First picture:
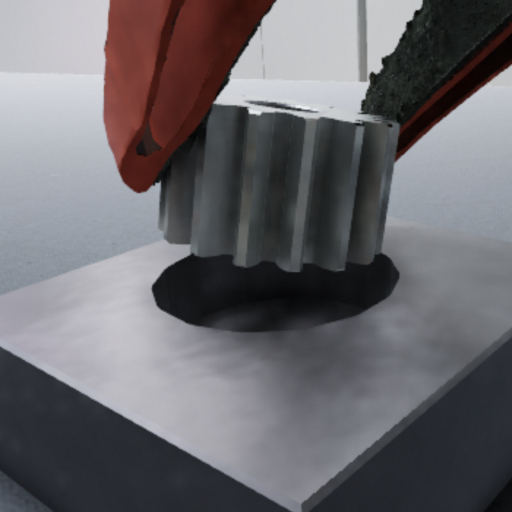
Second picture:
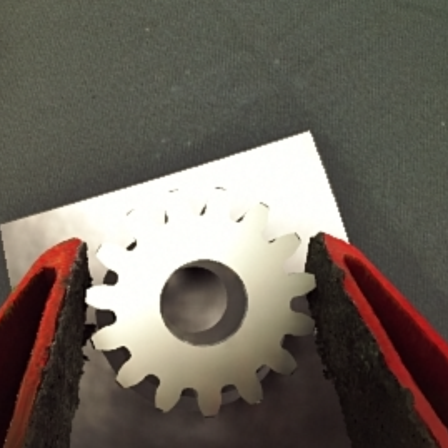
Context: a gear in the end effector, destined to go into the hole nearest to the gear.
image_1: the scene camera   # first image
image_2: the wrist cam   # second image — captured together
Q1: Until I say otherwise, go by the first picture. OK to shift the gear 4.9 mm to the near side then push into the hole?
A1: No. Tilt the gear's tail end 10° left and 5° to the near side, pivoting on its leading end. Then make that move, and slide it straight in.
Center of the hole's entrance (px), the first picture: (277, 275)
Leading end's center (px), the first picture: (272, 238)
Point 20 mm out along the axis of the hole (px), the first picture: (270, 173)
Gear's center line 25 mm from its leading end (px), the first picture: (285, 107)
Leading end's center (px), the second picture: (193, 299)
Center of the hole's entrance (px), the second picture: (188, 317)
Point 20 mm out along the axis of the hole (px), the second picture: (176, 322)
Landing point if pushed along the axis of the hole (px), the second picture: (196, 298)
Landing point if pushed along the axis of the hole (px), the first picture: (274, 266)
